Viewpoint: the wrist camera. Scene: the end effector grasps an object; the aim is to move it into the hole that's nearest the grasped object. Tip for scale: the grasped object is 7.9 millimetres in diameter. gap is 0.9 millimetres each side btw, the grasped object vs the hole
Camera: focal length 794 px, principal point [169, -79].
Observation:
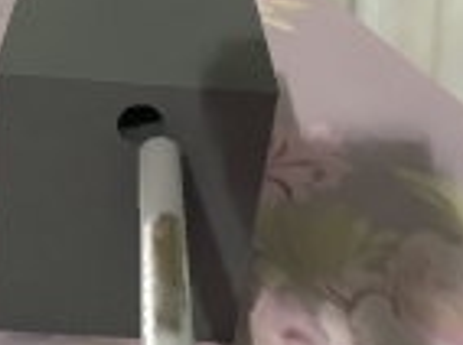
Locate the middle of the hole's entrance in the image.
[140, 124]

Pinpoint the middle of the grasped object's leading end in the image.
[159, 152]

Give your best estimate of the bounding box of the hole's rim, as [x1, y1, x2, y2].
[117, 104, 164, 144]

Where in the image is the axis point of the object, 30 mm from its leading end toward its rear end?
[164, 279]

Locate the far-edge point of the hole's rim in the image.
[140, 144]

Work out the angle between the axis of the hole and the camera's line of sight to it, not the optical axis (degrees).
36°

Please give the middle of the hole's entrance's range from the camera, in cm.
16.6 cm

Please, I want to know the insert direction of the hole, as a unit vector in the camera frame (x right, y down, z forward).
[-0.02, -0.37, 0.93]

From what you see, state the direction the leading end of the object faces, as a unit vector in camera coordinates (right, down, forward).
[-0.04, -0.43, 0.90]

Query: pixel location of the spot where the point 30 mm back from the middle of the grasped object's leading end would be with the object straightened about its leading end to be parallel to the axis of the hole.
[160, 270]

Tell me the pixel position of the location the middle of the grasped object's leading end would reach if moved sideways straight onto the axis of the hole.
[140, 140]

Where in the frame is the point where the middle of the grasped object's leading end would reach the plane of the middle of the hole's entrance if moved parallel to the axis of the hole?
[159, 136]

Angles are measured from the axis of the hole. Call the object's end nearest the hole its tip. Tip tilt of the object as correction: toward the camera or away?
As correction, the tip should be tilted 4° away from the camera.

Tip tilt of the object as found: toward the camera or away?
As found, the tip is tilted 4° toward the camera.

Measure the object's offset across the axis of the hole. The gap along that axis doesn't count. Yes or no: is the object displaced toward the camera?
No
